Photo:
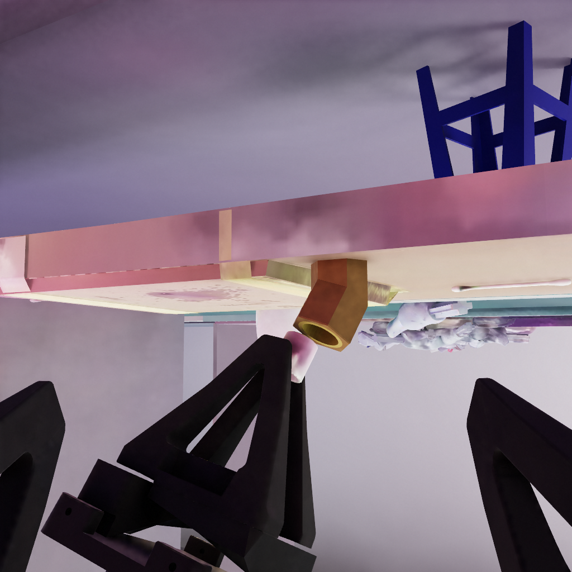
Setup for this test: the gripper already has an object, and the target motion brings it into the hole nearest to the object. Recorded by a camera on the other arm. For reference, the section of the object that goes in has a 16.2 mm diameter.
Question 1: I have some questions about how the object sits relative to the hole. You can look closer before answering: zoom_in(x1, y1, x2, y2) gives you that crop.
zoom_in(250, 290, 360, 400)
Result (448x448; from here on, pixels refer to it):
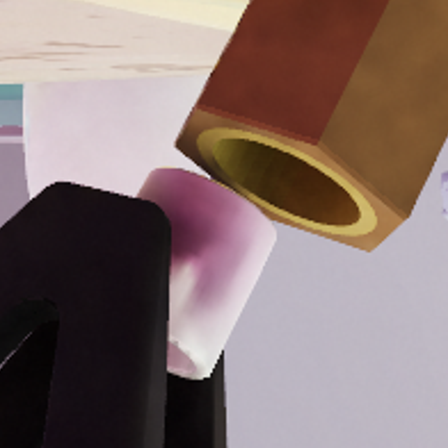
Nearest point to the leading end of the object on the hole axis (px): (272, 208)
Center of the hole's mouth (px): (285, 182)

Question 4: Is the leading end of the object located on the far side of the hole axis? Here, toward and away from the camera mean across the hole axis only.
Yes

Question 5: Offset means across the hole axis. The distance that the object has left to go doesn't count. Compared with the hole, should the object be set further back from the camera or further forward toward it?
Further forward
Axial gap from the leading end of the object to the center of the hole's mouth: 0.3 cm

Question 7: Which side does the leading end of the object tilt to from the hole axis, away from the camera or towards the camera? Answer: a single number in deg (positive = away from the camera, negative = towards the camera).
-1
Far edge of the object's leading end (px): (205, 223)
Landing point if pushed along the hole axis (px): (227, 178)
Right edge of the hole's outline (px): (359, 220)
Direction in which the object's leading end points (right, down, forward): [0.46, -0.81, 0.37]
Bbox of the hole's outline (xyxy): [213, 138, 360, 226]
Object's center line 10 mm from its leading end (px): (172, 281)
